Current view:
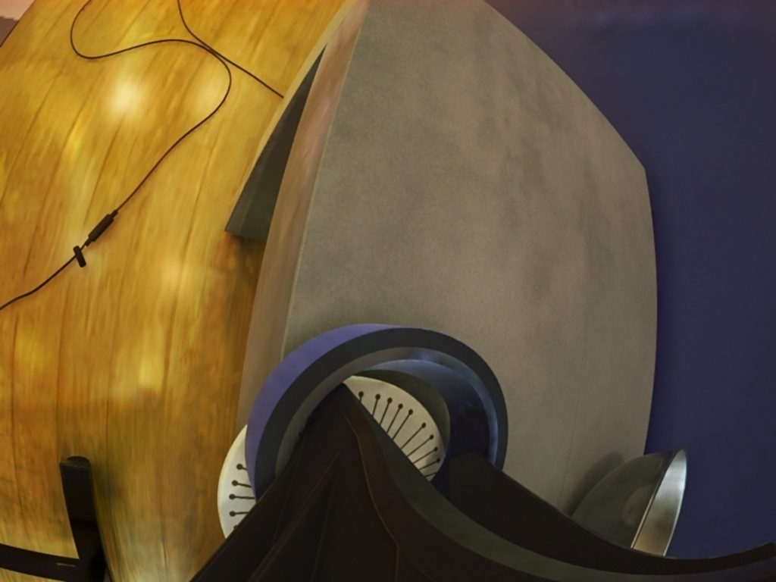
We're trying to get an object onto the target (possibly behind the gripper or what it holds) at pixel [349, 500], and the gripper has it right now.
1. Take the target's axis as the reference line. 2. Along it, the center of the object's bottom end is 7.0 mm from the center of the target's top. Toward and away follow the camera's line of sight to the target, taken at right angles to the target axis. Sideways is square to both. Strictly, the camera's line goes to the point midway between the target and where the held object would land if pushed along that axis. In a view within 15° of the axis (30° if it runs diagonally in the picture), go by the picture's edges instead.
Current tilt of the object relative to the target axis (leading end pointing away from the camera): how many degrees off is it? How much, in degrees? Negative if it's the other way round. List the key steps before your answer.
Leading end at [371, 446]
10 mm back along its center line: [383, 455]
If it were straight, that would be at [384, 454]
The difference has a component of 0.4 px toward the camera
At about 2.21 px/mm, that's 0.4 / 2.21 = 0.2 mm
Its rear end leans asin(0.2 / 10) = 1° that way, so its leading end points away from the camera
So: 1
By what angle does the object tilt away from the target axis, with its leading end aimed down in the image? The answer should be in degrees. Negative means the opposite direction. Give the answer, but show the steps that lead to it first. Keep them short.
Leading end at [371, 446]
10 mm back along its center line: [383, 455]
If it were straight, that would be at [384, 454]
The difference has a component of 2.3 px down in the image
At about 2.72 px/mm, that's 2.3 / 2.72 = 0.8 mm
Its rear end leans asin(0.8 / 10) = 5° that way, so its leading end points up in the image
So: -5
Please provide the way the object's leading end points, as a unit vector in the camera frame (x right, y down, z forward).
[-0.47, 0.04, 0.88]
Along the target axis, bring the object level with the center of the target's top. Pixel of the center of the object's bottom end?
[362, 441]
